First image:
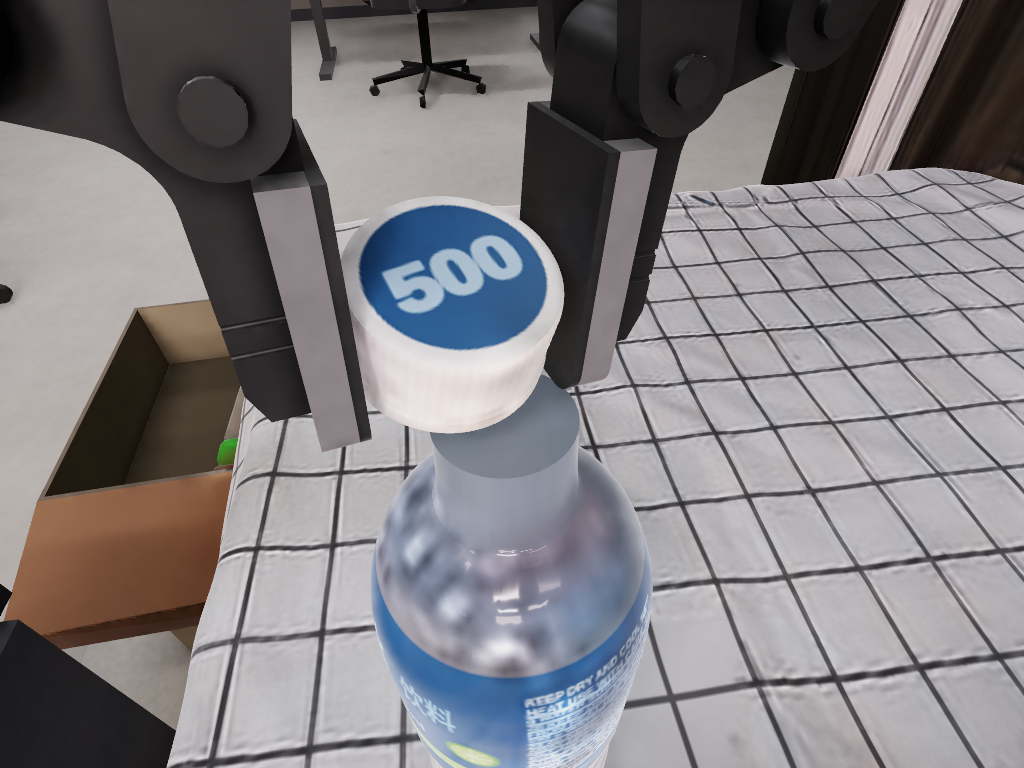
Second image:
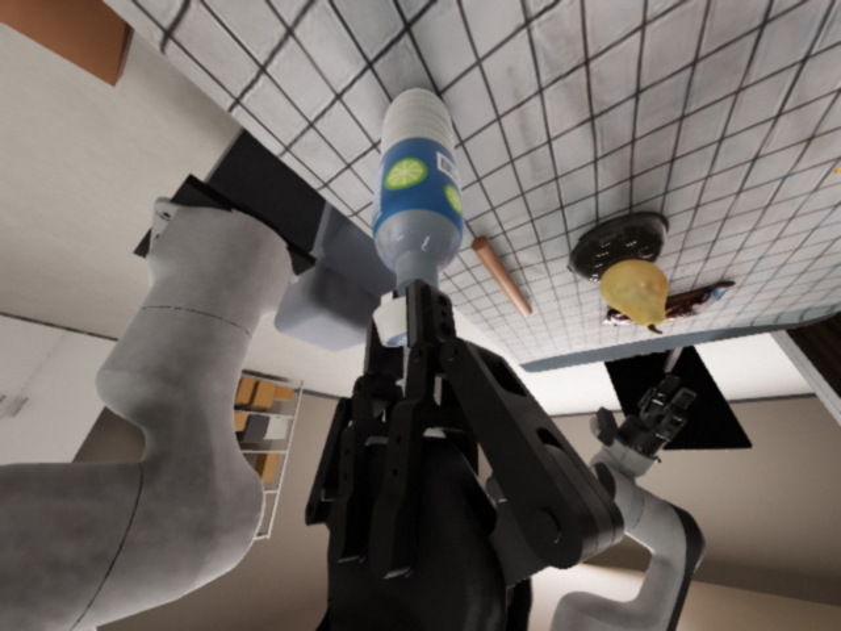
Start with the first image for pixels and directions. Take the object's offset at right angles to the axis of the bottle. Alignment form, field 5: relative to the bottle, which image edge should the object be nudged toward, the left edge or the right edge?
Right edge
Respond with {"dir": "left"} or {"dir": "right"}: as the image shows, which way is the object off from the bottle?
{"dir": "left"}
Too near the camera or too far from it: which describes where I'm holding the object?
Too far from it.
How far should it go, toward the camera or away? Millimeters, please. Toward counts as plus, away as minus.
+6 mm
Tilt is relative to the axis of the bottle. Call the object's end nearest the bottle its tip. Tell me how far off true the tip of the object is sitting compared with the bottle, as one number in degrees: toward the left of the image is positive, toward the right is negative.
10°
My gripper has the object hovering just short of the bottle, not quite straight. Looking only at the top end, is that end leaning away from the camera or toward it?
Toward the camera.
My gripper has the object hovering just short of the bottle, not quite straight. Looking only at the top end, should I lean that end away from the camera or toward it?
Away from the camera.
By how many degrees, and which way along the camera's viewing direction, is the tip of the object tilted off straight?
17° away from the camera
